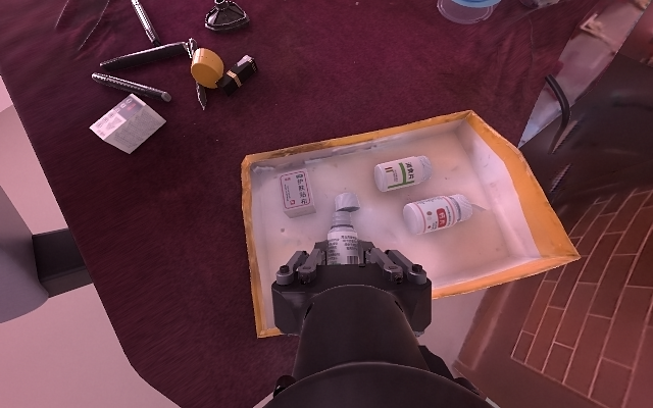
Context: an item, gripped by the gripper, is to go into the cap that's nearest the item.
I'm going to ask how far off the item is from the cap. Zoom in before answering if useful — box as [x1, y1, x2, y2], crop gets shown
[300, 160, 410, 270]
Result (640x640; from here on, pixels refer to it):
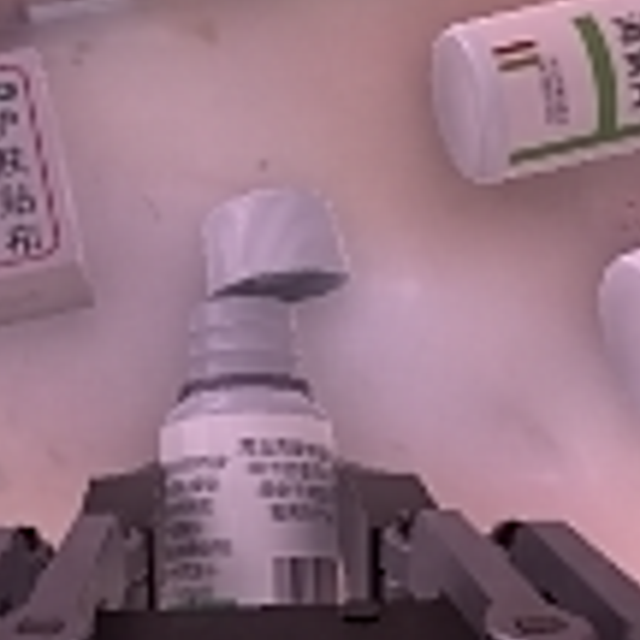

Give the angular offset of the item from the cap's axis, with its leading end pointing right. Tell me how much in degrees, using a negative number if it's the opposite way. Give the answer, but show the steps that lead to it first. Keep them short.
Leading end at (242, 313)
50 mm back along its center line: (251, 566)
If it were straight, that would be at (282, 565)
The difference has a component of 30.2 px left
At about 5.29 px/mm, that's 30.2 / 5.29 = 5.7 mm
Its back end leans asin(5.7 / 50) = 7° that way, so its leading end points right
Final answer: 7

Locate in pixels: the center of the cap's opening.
(280, 289)

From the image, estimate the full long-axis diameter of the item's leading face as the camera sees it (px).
105

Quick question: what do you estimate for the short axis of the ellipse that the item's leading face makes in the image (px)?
32

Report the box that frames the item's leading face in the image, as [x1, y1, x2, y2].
[189, 296, 294, 328]

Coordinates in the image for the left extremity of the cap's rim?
(217, 299)

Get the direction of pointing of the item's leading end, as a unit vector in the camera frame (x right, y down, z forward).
[-0.01, -0.94, 0.35]

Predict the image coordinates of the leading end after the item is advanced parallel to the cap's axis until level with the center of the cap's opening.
(239, 298)
